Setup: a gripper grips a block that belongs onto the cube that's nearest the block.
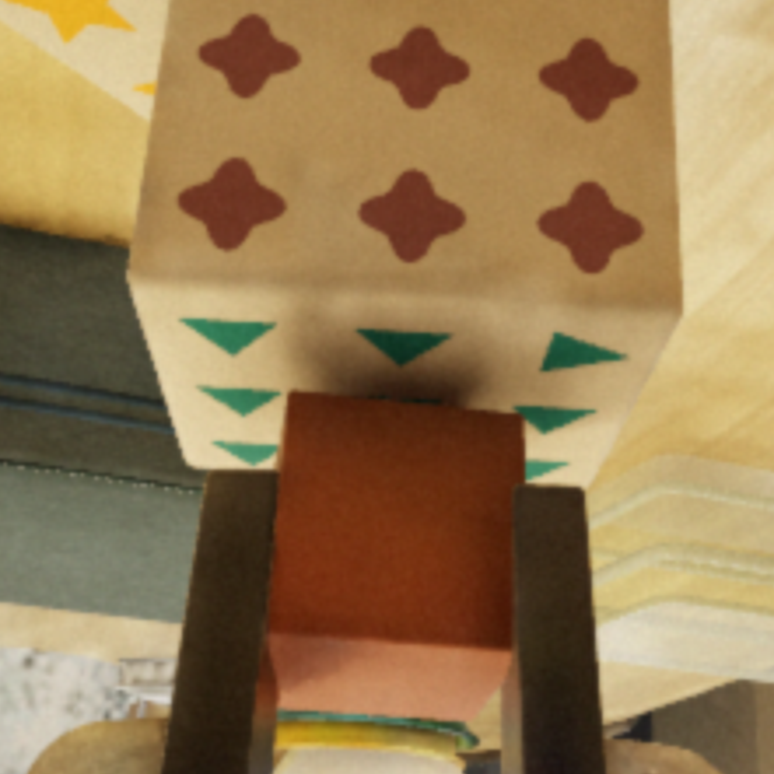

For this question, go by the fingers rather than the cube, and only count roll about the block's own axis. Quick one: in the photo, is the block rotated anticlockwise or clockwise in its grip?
It's rotated clockwise in its grip.

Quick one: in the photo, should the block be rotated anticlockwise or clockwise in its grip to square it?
It should be rotated anticlockwise in its grip.

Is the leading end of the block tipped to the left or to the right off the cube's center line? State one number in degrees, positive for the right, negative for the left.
-1

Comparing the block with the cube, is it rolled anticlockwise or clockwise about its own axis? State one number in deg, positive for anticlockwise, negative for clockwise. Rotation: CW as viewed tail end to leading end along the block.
-7

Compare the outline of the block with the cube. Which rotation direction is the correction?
Counterclockwise

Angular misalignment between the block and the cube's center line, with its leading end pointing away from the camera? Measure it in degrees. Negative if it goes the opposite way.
6

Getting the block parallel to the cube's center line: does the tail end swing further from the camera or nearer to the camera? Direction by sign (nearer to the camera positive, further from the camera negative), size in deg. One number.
-6

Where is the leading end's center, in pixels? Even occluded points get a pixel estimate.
(389, 453)

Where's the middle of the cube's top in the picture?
(395, 407)

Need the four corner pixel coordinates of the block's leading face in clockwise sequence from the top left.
(288, 387), (525, 411), (474, 509), (269, 490)

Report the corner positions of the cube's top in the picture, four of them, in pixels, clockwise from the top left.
(123, 285), (685, 322), (589, 495), (184, 470)

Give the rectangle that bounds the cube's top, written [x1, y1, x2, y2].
[123, 285, 685, 495]

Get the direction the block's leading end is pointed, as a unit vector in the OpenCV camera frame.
[0.02, -0.86, 0.51]

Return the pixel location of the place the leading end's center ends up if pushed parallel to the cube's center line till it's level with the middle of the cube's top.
(392, 402)

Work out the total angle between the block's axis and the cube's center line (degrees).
6°
